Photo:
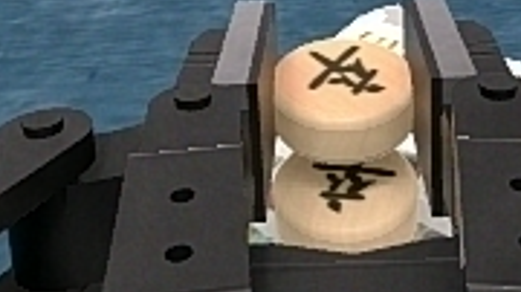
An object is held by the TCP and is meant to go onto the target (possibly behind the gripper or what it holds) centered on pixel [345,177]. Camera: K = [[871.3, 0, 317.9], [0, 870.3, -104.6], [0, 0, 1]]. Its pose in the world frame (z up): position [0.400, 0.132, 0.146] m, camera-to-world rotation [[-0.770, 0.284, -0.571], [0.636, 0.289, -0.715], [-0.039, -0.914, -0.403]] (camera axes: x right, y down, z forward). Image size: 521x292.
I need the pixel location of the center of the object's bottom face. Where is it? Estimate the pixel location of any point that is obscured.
(343, 120)

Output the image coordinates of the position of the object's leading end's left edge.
(272, 122)

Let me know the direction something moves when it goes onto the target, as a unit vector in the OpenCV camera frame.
[0.04, 0.91, 0.40]

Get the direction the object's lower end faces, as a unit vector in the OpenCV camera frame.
[0.04, 0.92, 0.40]

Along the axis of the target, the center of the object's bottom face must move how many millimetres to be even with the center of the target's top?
7.7 mm

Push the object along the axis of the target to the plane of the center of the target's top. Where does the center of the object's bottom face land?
(344, 154)

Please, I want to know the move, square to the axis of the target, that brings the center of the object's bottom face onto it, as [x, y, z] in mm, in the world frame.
[3.9, 4.6, 0.0]

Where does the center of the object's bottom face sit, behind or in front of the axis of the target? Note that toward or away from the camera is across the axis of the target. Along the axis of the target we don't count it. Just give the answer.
behind

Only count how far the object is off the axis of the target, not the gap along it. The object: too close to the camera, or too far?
Too far

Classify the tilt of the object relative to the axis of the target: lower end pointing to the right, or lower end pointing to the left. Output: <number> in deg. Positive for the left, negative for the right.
0

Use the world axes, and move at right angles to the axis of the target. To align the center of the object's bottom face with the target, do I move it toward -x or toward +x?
+x

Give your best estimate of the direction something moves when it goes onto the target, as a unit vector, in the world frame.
[0.00, 0.00, -1.00]
